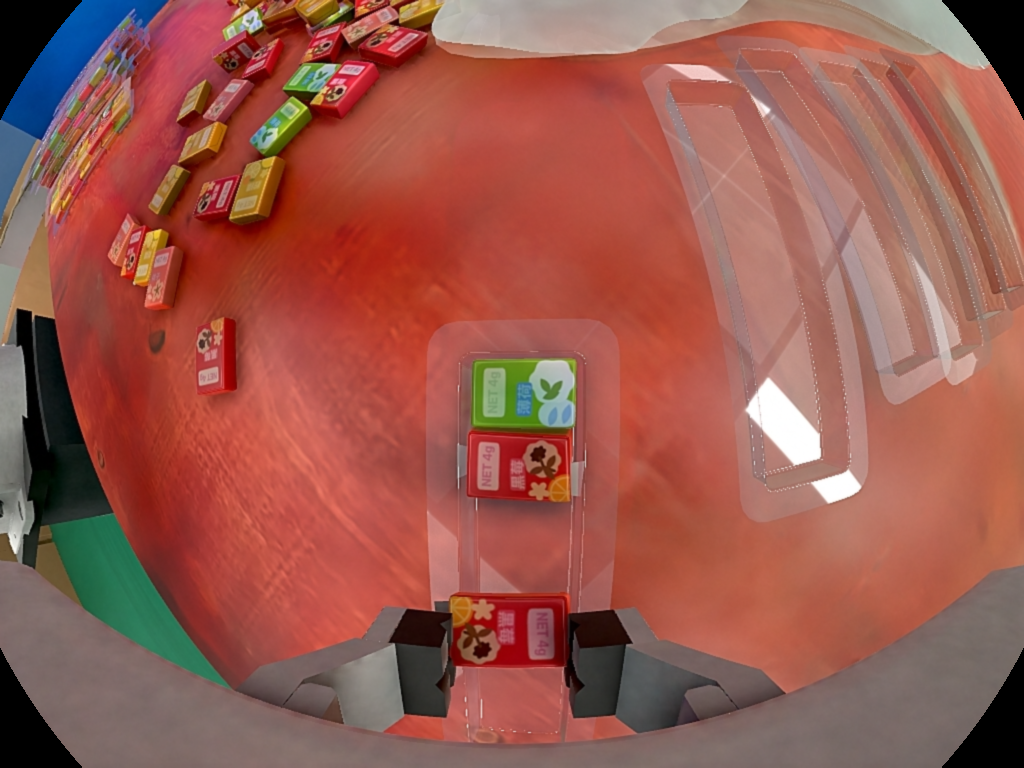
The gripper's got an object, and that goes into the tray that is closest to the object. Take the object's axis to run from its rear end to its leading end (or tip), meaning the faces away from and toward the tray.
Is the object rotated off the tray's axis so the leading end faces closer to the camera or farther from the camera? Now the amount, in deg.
Farther, 18 deg
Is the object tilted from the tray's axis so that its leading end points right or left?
Left
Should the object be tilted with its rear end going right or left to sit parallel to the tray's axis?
Left
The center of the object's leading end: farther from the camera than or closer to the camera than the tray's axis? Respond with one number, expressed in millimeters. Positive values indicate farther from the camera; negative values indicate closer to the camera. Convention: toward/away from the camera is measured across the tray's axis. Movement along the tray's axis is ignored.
+0.8
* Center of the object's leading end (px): (512, 627)
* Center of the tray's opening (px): (519, 602)
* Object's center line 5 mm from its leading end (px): (512, 633)
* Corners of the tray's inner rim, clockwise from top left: (460, 354), (583, 352), (563, 758), (470, 751)
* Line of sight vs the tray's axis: 29 deg
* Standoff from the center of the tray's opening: 11.4 mm
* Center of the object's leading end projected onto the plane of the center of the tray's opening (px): (518, 604)
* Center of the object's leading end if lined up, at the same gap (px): (513, 625)
